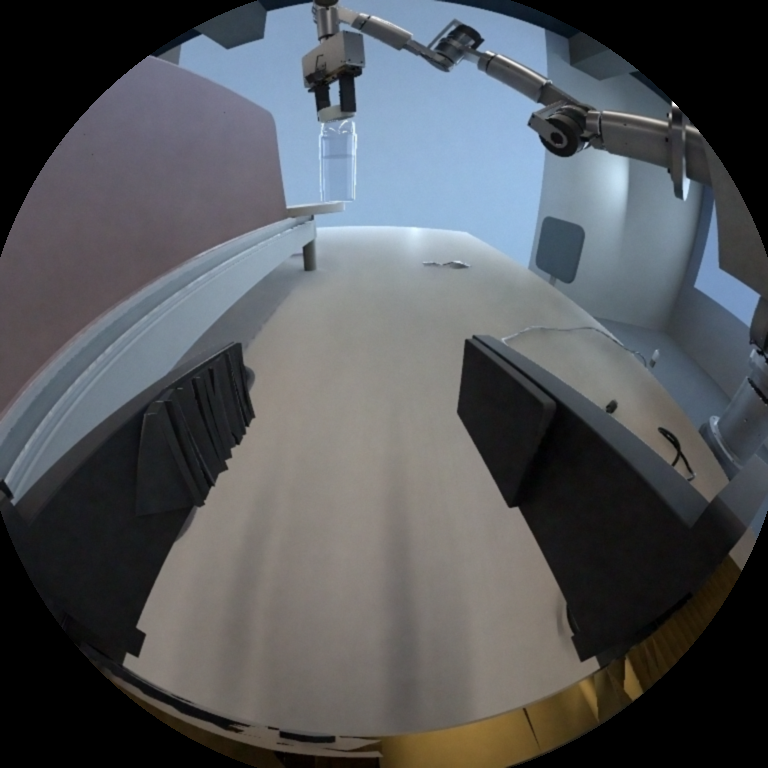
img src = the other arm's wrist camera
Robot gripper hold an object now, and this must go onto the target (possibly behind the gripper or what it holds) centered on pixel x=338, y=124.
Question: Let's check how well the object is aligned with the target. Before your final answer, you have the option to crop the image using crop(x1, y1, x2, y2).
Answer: crop(280, 70, 380, 170)
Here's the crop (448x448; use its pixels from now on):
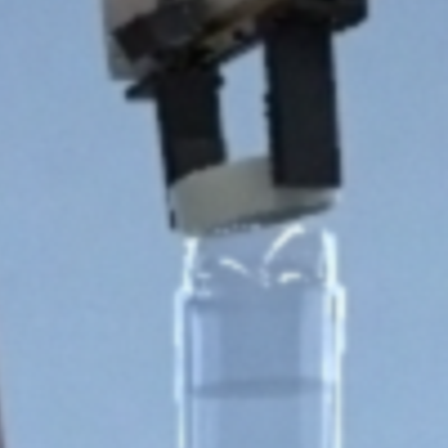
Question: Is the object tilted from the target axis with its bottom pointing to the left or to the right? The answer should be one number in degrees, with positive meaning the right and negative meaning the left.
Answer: 13
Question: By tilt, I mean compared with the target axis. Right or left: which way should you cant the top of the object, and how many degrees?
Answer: Right, 13 degrees
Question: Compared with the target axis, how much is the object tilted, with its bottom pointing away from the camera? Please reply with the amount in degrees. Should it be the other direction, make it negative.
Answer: 9
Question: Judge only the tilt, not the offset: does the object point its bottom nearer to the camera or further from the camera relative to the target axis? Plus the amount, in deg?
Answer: 9° further
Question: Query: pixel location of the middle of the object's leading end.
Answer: [260, 221]
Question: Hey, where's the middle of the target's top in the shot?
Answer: [261, 243]
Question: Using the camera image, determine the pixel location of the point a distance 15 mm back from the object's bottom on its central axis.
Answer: [253, 192]
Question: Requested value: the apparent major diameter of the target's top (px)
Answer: 152
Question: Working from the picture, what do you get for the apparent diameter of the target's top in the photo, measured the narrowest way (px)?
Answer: 33
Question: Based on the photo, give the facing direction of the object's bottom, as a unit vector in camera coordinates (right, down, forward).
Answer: [0.17, 0.64, 0.75]
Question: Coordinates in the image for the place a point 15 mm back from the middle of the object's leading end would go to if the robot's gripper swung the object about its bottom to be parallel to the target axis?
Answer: [261, 192]
